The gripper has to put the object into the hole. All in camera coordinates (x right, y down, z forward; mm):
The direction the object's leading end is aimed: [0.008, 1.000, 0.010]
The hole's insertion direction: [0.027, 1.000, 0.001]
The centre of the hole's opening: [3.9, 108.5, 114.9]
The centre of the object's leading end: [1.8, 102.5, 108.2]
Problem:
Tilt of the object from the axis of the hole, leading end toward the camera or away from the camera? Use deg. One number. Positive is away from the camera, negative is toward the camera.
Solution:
1
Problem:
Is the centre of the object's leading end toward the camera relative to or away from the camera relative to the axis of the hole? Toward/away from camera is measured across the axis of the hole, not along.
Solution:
Toward
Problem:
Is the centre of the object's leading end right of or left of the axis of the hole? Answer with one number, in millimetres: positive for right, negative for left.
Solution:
-1.9
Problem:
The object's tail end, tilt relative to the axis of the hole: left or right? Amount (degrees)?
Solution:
Right, 1°
